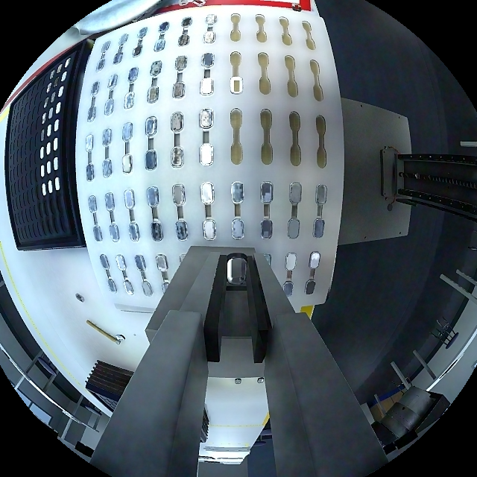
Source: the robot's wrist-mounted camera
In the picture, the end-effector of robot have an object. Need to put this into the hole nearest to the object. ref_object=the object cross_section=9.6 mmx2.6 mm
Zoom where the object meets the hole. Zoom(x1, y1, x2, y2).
zoom(180, 220, 280, 320)
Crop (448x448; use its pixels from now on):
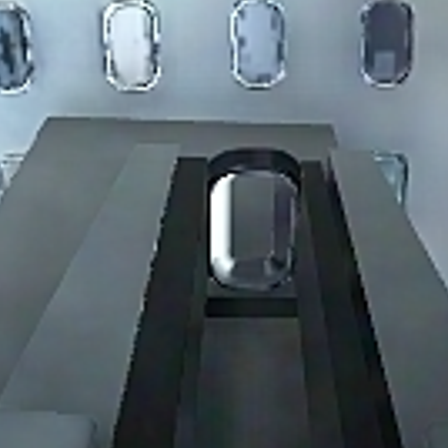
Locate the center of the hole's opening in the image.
(248, 307)
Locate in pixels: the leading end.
(250, 285)
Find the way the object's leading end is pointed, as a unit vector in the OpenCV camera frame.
[-0.03, 0.88, 0.48]
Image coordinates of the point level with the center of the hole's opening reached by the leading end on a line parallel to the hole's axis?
(248, 318)
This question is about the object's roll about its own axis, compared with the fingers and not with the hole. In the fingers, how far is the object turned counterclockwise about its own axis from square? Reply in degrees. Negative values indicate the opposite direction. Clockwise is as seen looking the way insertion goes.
3
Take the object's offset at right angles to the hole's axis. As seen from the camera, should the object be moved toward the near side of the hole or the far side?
far
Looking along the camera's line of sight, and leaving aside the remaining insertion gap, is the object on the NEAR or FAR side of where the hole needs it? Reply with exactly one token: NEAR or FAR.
NEAR
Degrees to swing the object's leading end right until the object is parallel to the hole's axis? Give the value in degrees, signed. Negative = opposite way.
0
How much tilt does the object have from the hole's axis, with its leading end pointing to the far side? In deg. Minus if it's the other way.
11
